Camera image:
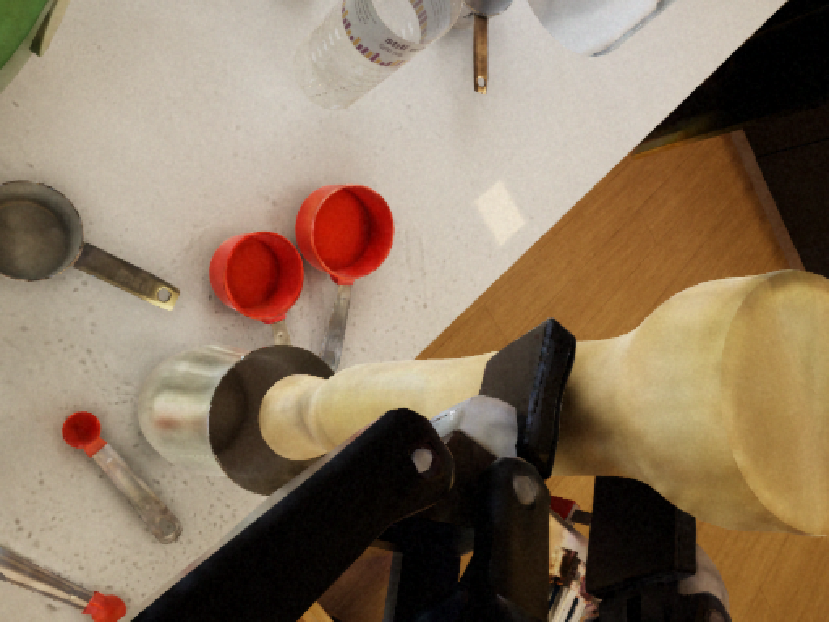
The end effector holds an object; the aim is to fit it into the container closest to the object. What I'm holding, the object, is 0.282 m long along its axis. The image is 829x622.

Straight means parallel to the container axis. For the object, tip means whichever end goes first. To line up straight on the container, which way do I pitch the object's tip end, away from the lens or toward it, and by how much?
Toward the lens, 10°
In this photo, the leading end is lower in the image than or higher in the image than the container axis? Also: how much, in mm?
3 mm higher
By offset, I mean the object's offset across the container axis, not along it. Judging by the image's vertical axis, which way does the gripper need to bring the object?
Down
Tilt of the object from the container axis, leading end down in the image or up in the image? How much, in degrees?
3 degrees down
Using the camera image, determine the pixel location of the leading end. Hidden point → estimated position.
[300, 416]
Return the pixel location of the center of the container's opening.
[281, 419]
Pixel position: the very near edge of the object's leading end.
[258, 411]
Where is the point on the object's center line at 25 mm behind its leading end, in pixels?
[313, 416]
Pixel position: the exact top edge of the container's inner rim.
[294, 347]
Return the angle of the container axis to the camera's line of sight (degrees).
23
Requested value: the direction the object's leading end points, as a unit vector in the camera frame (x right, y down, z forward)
[-0.41, 0.14, 0.90]
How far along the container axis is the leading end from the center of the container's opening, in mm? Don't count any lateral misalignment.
26 mm
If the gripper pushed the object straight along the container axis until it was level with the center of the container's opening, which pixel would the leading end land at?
[279, 414]
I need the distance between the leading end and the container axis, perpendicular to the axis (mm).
3
